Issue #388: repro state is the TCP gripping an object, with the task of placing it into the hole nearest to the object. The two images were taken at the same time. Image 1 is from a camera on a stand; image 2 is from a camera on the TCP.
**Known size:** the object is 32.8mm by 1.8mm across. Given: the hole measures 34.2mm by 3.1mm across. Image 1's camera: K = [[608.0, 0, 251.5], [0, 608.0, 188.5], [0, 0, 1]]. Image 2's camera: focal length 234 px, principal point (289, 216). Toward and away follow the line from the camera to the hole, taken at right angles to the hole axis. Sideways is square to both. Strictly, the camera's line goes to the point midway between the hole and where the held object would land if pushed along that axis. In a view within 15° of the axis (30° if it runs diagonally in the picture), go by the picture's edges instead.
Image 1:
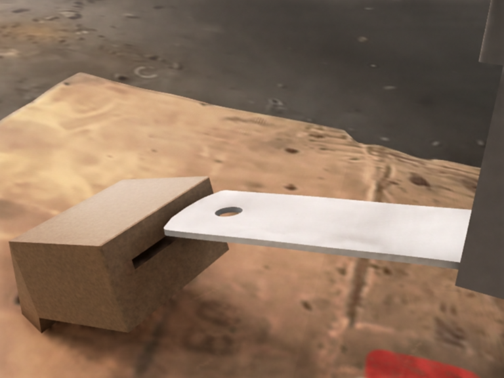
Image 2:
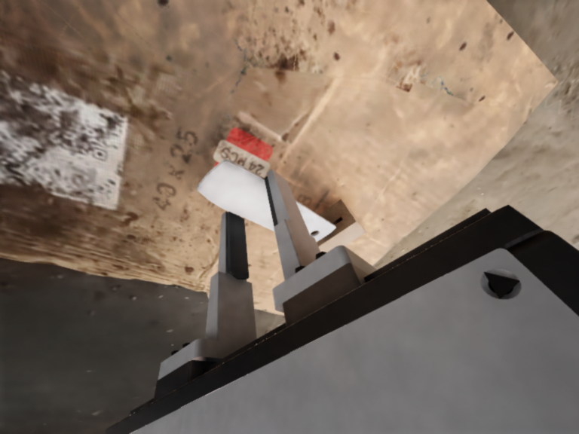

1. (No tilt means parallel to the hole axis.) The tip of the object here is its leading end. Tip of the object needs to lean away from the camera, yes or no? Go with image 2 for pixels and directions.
Yes
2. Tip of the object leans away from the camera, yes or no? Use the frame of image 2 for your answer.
No
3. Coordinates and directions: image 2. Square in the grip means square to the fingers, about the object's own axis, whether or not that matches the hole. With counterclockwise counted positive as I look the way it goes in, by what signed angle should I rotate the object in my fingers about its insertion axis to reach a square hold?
2°
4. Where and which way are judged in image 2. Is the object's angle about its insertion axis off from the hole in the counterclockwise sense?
No.
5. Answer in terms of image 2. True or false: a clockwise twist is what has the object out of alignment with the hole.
True
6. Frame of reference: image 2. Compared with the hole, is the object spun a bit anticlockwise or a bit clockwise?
clockwise
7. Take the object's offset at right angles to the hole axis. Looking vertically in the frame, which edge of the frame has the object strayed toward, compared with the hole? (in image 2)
The bottom edge
